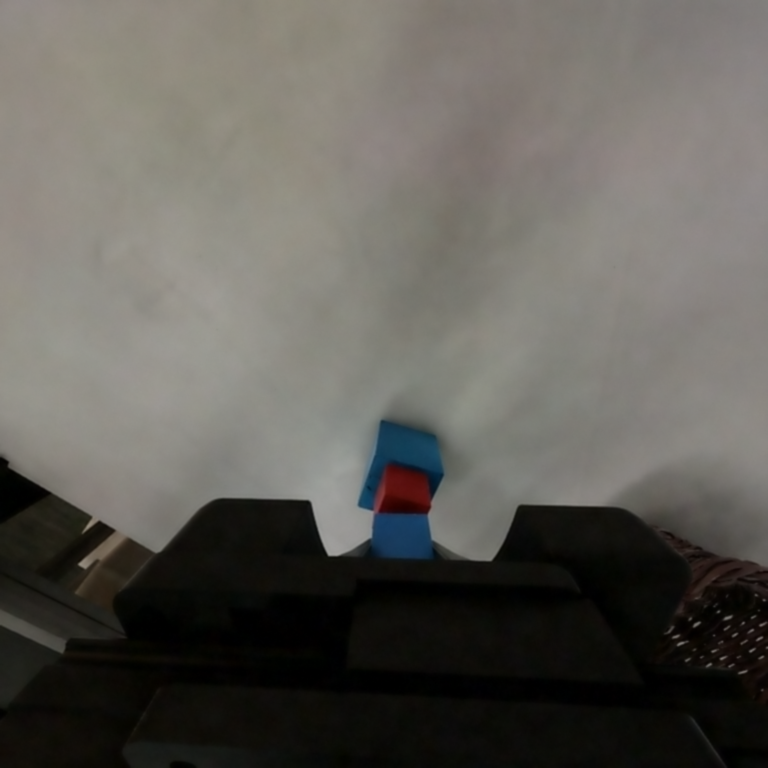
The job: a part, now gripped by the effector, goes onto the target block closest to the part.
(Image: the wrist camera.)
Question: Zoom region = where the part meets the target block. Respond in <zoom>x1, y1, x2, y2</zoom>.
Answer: <zoom>330, 460, 450, 580</zoom>
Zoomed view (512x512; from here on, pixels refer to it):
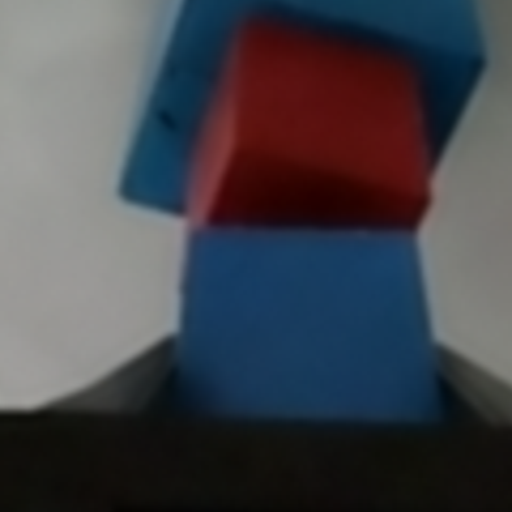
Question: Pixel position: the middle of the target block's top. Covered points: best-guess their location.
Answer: (302, 250)
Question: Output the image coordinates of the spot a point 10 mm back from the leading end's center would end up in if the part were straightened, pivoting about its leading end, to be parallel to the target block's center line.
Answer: (301, 391)
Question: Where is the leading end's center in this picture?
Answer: (301, 320)
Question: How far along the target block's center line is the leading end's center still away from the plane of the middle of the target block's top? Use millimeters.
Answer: 10.8 mm
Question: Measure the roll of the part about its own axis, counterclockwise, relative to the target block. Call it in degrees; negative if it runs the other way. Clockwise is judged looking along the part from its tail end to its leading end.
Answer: 18
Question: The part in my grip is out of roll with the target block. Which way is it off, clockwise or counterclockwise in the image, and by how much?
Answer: Counterclockwise, by 18°.
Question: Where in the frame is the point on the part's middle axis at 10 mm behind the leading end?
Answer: (302, 384)
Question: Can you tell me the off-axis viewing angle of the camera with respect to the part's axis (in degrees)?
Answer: 44°
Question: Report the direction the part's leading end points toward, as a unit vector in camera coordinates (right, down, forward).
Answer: [0.05, -0.25, 0.97]
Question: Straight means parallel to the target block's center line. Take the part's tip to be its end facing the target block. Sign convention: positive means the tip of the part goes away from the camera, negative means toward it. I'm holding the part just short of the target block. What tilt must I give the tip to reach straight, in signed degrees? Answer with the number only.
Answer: -6
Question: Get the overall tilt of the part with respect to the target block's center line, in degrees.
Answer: 6°
